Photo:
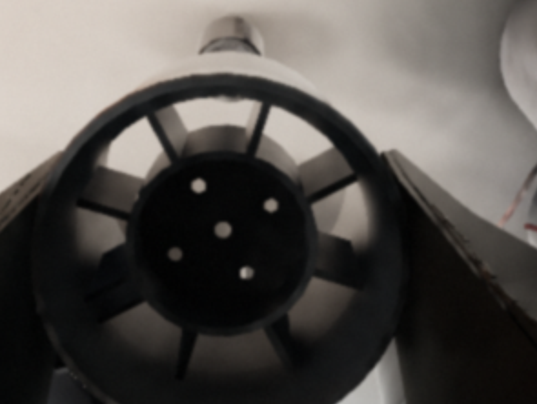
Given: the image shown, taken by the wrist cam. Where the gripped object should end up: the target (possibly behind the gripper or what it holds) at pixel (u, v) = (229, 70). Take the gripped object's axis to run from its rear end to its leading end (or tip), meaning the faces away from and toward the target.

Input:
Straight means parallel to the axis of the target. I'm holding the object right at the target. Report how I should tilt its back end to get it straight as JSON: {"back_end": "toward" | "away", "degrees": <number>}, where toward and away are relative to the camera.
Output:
{"back_end": "away", "degrees": 12}
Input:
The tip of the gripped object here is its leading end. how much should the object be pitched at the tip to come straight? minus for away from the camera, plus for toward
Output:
+12°
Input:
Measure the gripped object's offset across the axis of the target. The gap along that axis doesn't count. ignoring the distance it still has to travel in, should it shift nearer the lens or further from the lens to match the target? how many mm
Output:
nearer the lens, 8 mm
